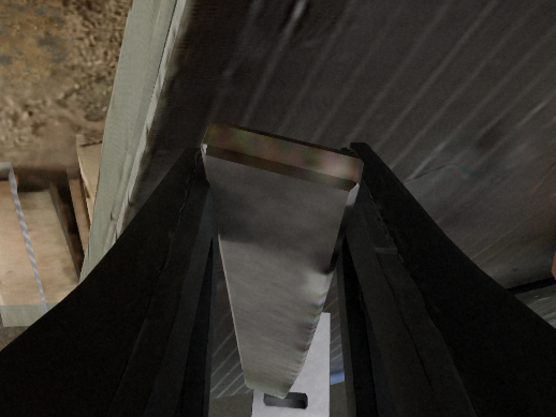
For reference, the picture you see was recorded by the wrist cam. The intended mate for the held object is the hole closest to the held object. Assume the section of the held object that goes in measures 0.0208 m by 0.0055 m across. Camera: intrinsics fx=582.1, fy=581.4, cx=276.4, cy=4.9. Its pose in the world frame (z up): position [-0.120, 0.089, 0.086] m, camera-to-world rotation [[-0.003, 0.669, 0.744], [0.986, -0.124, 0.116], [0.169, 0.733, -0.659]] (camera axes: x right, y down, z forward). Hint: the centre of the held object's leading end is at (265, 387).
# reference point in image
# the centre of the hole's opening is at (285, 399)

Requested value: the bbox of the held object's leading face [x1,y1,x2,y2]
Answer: [245, 376, 285, 397]
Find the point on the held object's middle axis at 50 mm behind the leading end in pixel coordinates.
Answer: (266, 375)
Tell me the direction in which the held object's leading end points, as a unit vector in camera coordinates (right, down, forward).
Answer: [-0.02, 0.62, 0.78]
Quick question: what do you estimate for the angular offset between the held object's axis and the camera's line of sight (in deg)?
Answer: 5°
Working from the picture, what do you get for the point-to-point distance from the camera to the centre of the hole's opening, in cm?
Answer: 34.9 cm
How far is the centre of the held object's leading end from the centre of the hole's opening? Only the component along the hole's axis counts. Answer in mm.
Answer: Can't tell exactly when looking along the axis: roughly 0 to 11 mm. A look from the side would help.
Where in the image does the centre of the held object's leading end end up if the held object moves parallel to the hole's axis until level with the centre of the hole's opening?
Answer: (265, 388)
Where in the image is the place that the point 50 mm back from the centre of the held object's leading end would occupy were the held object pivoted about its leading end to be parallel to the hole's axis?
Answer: (264, 367)
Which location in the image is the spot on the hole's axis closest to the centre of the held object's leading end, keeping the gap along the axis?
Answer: (285, 398)
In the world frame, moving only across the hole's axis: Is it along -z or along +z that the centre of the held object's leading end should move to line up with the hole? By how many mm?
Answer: +z, 6.3 mm
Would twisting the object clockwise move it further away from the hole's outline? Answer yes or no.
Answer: Yes
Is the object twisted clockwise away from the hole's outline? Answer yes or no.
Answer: Yes
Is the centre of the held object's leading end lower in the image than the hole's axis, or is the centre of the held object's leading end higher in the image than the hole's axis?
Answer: Higher
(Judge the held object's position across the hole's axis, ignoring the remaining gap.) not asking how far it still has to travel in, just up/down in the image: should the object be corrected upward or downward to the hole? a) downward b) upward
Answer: a
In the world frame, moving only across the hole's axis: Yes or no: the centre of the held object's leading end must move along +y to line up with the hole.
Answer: Yes
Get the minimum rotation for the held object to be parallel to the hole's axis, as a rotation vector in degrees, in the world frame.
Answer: [0, -4, 0]
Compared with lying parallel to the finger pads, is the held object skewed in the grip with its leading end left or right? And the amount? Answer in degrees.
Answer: 0°
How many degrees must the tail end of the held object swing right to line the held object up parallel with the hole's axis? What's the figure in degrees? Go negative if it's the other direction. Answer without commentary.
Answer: -1
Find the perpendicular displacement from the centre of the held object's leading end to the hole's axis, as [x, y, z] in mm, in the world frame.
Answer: [0.0, 8.9, 6.3]
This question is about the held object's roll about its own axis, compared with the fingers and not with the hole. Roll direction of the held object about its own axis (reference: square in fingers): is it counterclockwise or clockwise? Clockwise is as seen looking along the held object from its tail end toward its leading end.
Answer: Clockwise
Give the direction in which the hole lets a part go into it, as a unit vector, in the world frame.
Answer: [1.00, 0.00, 0.00]
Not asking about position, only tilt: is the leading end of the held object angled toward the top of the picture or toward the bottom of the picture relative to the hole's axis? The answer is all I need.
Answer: Up
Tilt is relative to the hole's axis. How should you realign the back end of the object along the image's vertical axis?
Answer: Tilt it up
